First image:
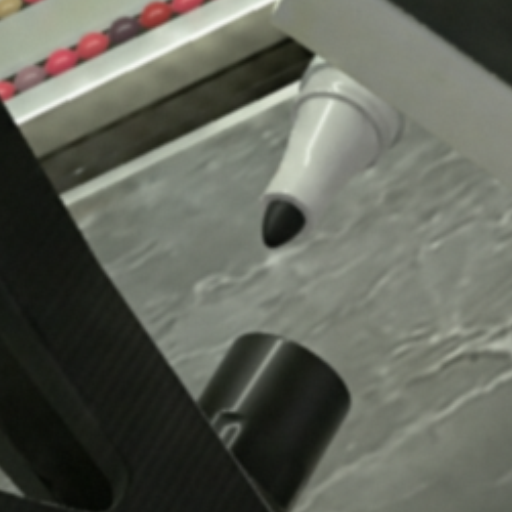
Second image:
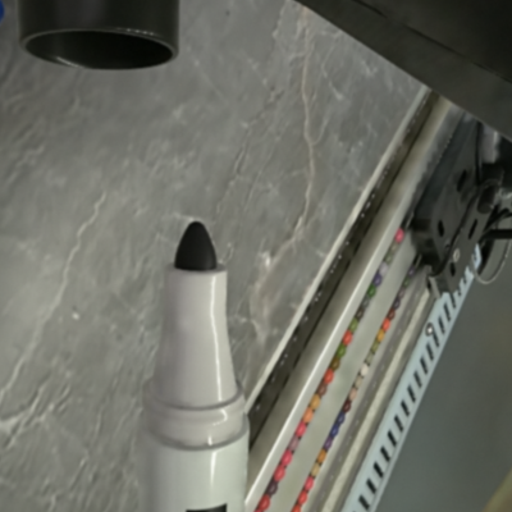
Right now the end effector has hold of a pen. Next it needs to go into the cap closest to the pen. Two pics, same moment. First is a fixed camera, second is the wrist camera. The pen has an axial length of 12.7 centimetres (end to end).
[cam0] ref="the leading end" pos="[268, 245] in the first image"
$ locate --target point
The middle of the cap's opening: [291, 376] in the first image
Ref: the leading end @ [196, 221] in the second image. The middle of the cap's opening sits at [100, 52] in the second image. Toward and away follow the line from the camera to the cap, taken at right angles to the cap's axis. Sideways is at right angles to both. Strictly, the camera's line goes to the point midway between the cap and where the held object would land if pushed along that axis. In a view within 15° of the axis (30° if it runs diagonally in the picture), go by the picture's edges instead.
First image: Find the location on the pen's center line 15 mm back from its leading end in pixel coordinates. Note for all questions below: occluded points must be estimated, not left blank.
[322, 157]
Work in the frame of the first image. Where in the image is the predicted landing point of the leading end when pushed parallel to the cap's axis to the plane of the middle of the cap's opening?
[204, 345]
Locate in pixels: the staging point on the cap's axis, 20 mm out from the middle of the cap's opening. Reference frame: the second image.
[105, 275]
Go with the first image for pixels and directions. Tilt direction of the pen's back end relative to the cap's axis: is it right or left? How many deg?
1° left
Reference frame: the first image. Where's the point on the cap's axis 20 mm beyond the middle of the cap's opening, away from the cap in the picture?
[373, 239]
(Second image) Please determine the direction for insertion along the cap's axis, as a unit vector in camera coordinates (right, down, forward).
[0.02, -0.97, -0.25]
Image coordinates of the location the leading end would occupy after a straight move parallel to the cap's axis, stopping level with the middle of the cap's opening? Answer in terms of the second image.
[199, 67]
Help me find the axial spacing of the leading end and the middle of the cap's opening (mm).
14.8
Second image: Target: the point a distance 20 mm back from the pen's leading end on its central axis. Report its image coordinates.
[193, 391]
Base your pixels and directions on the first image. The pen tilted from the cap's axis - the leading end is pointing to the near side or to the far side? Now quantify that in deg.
6° to the near side
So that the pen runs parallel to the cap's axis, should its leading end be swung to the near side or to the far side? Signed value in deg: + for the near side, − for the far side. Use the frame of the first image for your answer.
-6
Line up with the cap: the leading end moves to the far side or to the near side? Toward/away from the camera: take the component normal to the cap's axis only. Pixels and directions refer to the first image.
Near side
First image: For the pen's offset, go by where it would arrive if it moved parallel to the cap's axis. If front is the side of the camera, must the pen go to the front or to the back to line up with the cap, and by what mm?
To the front, 4.2 mm.
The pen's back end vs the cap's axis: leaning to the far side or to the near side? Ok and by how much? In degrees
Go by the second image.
6° to the far side
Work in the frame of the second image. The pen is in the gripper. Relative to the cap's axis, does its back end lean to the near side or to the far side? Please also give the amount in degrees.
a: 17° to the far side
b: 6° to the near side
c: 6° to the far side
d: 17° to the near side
c
